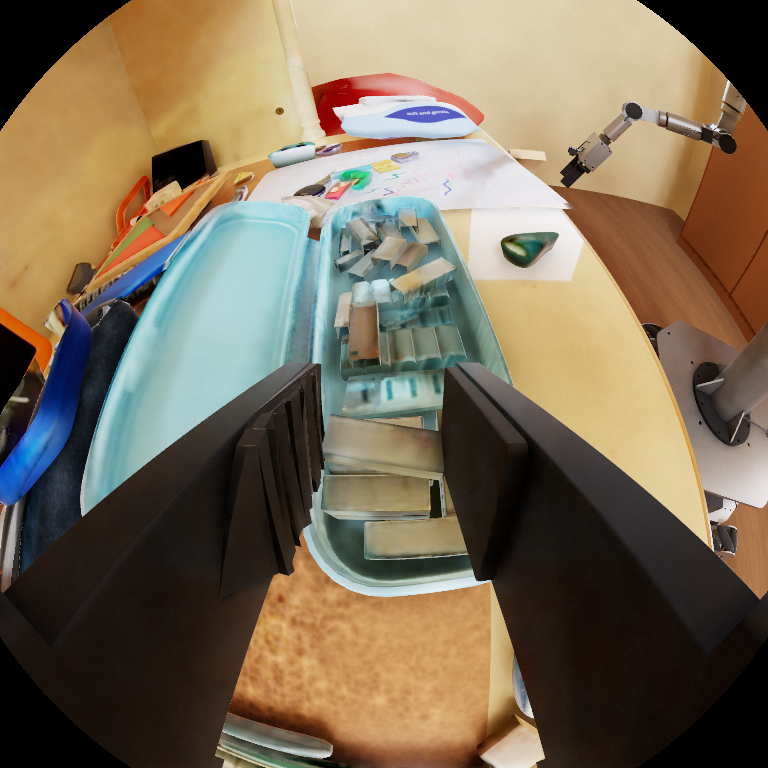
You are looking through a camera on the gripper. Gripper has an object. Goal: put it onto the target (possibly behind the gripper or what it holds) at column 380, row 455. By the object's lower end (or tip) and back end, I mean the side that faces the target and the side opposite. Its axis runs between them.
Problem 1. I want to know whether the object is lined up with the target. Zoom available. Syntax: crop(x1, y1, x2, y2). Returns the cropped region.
crop(310, 340, 520, 550)
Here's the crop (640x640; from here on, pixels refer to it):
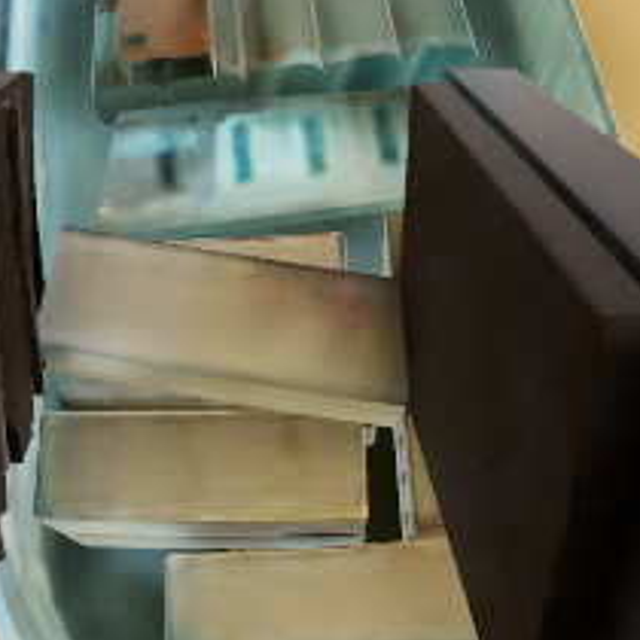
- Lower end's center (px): (226, 340)
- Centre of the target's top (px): (214, 352)
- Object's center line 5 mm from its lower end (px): (227, 319)
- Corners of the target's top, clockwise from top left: (62, 302), (375, 293), (381, 401), (53, 407)
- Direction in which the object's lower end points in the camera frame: [0.00, 0.56, 0.83]
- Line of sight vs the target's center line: 21 degrees
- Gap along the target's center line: 8 mm
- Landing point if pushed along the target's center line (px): (236, 367)
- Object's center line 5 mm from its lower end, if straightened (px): (220, 321)

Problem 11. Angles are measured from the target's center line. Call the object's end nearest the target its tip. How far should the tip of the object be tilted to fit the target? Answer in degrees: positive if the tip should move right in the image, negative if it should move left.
+7°

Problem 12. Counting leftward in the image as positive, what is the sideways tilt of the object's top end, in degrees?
-7°

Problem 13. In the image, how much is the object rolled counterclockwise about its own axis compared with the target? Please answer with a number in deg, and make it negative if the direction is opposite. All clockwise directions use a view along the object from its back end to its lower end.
-9

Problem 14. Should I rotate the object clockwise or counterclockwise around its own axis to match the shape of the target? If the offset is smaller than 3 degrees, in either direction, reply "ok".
Counterclockwise

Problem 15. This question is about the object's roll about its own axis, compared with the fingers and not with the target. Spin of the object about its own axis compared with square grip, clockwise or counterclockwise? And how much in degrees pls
10 degrees clockwise

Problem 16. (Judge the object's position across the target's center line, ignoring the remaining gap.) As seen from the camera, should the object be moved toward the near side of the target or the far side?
far

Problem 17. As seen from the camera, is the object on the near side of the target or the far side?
near

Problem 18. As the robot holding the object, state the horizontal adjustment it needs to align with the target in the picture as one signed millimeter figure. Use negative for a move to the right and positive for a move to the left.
+1 mm

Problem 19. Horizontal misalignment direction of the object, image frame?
right
